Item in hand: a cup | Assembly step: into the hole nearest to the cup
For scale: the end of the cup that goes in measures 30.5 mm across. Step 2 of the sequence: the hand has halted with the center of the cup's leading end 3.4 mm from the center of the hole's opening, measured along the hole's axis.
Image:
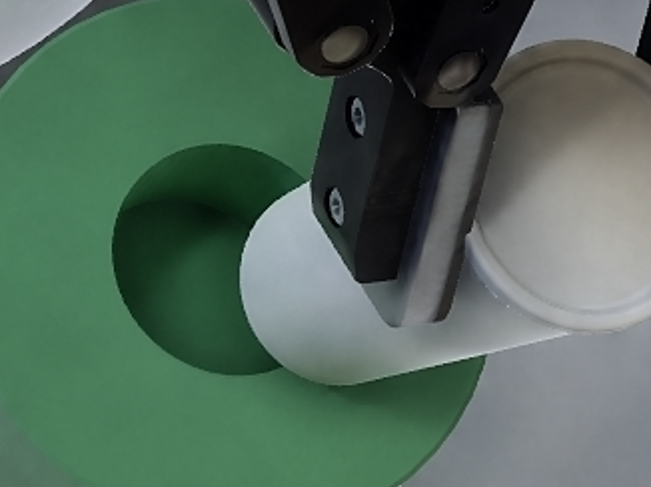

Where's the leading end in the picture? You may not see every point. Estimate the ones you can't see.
[332, 285]
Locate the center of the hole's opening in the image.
[229, 258]
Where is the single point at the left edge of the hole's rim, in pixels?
[111, 248]
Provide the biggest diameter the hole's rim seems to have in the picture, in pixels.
242
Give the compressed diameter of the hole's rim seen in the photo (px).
221
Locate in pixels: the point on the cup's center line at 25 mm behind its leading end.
[407, 255]
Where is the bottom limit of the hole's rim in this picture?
[228, 375]
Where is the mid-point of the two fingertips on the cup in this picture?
[521, 253]
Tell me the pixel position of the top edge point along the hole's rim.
[229, 144]
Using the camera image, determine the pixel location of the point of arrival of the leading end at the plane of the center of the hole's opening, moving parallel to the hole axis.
[325, 292]
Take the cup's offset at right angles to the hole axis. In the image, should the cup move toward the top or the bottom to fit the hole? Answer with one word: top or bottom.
top
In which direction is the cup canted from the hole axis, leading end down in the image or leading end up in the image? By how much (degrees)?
7 deg up
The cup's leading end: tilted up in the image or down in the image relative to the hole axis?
Up
